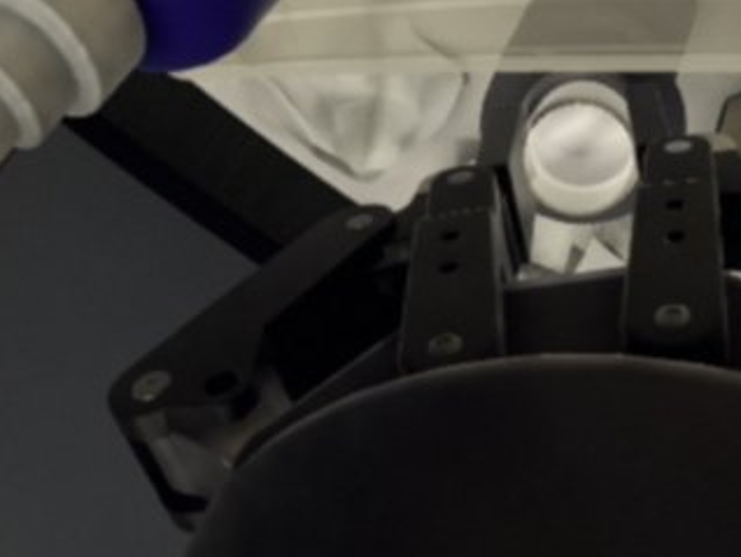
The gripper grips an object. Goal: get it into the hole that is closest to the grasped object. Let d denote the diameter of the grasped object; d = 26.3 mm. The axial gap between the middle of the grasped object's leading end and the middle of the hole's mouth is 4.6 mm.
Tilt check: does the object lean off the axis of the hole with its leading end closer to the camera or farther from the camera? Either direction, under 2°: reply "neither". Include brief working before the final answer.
Leading end at [583, 134]
30 mm back along its center line: [580, 151]
If it were straight, that would be at [584, 176]
The difference has a component of 24.2 px closer to the camera
At about 4.43 px/mm, that's 24.2 / 4.43 = 5.5 mm
Its rear end leans asin(5.5 / 30) = 11° that way, so its leading end points farther from the camera
Final answer: farther

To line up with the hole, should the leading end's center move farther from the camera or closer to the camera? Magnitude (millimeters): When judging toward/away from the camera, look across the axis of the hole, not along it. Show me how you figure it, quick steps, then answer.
Leading end at [583, 134], hole at [583, 129]
Gap along the axis ≈ 4.6 mm
Pushed straight in, it lands at [583, 128]
Its miss has a component of 1.0 px closer to the camera
Scale that way ≈ 3.79 px/mm
Offset = 1.0 / 3.79 = 0.3 mm
Final answer: farther, 0.3 mm
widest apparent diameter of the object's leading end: 107 px
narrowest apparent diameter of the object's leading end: 105 px
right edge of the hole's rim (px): [643, 128]
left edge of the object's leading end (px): [530, 135]
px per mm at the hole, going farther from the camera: 3.8
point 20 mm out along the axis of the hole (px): [584, 155]
